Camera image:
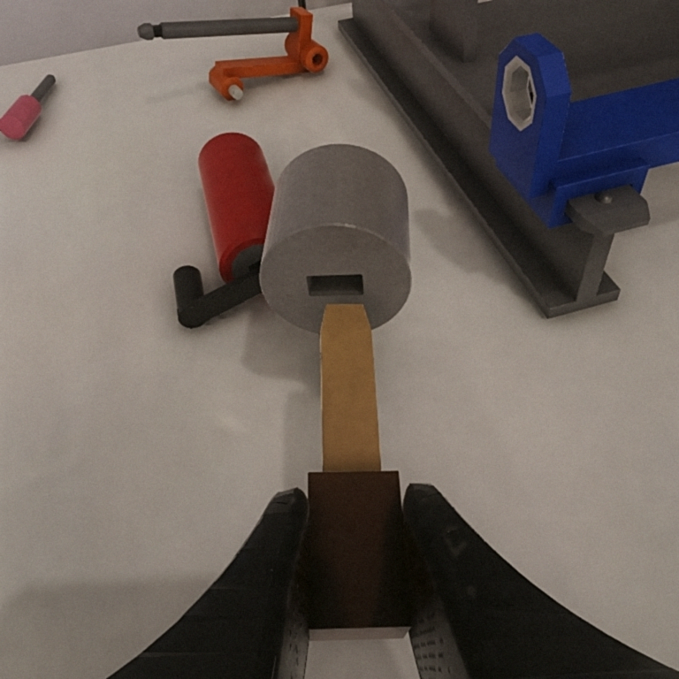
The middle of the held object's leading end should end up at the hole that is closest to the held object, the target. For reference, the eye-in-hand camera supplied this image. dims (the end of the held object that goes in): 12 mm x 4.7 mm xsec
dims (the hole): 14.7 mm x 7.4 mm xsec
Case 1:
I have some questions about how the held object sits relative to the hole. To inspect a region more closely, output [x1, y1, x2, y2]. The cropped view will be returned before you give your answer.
[210, 230, 460, 480]
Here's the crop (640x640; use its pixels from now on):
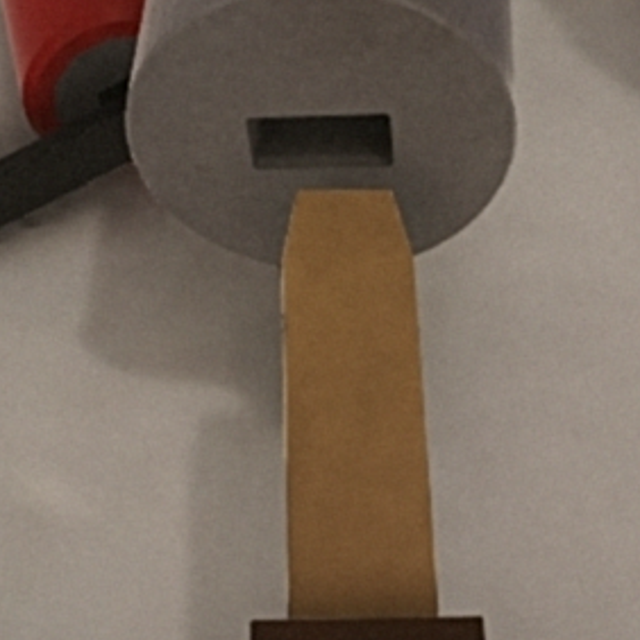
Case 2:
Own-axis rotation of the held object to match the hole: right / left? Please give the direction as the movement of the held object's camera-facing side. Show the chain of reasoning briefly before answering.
Across its leading end, its midline runs from [294, 193] to [393, 193]
Matched to the hole, that would run from [294, 197] to [393, 190]
So it's rolled about 6° right
=> left
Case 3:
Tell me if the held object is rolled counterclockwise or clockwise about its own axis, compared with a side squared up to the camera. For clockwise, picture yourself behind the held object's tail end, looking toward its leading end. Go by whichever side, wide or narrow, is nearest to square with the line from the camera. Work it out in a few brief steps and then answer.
Across its leading end, its midline runs from [294, 193] to [393, 193]
Square to the camera, that would run from [294, 195] to [393, 191]
So it's rolled about 4° clockwise
=> clockwise
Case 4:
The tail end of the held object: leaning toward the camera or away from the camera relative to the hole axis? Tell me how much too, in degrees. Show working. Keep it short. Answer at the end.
Leading end at [343, 193]
30 mm back along its center line: [356, 473]
If it were straight, that would be at [330, 448]
The difference has a component of 26.4 px away from the camera
At about 6.91 px/mm, that's 26.4 / 6.91 = 3.8 mm
Its tail end leans asin(3.8 / 30) = 7° that way, so its leading end points toward the camera
=> away, 7 degrees
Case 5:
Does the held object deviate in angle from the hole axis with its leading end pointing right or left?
left
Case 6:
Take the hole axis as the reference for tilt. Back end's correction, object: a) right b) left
b
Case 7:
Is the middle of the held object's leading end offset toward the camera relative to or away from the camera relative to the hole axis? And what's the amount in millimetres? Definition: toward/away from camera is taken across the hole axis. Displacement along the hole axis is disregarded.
toward, 4.9 mm
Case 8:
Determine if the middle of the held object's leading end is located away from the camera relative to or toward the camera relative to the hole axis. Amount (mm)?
toward, 4.9 mm
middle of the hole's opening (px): [320, 142]
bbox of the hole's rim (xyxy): [245, 113, 394, 170]
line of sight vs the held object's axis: 53 degrees
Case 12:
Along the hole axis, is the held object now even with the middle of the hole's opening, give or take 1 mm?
no
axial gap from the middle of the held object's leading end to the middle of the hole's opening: 12.1 mm
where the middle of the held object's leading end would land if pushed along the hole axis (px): [348, 108]
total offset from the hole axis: 5.6 mm
